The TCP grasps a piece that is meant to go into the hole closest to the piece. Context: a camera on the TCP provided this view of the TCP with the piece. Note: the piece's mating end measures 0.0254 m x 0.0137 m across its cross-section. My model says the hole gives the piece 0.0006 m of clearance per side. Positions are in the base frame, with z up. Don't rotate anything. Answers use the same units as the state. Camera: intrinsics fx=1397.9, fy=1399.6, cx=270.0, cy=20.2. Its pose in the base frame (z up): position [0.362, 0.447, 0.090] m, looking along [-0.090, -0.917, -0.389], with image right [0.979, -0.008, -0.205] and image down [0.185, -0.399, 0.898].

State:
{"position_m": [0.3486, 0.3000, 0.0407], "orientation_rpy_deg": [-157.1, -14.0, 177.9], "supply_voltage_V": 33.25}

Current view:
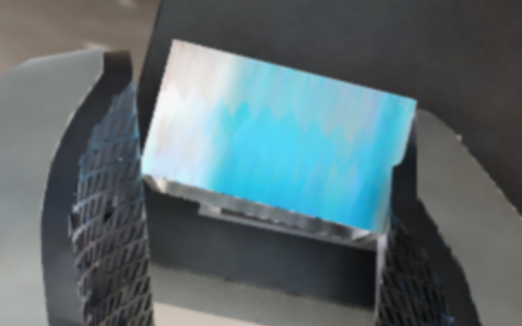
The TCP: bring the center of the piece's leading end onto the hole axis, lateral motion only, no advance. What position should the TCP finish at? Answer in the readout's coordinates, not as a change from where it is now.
[0.3558, 0.2999, 0.0401]
